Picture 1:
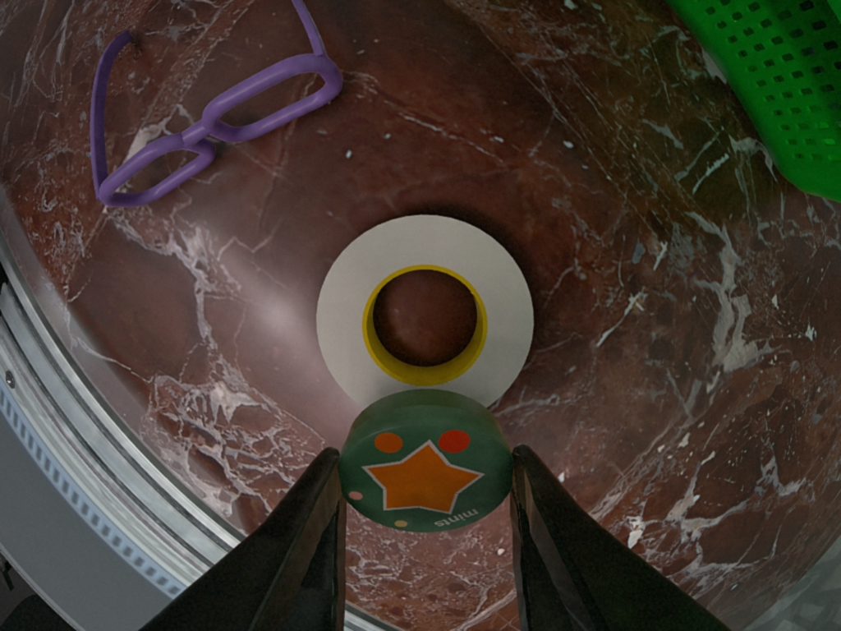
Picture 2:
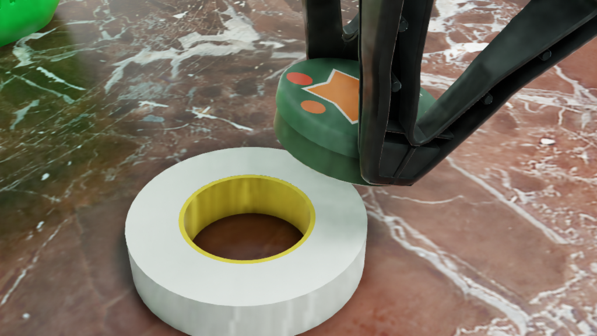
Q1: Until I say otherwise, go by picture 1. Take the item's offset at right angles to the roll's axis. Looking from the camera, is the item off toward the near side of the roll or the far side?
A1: Far side
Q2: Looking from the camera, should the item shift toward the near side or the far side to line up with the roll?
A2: Near side
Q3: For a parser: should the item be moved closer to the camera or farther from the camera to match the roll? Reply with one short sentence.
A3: It should be moved closer to the camera.
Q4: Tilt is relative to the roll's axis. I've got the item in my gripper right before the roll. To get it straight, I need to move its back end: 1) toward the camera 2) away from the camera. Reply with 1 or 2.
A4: 1
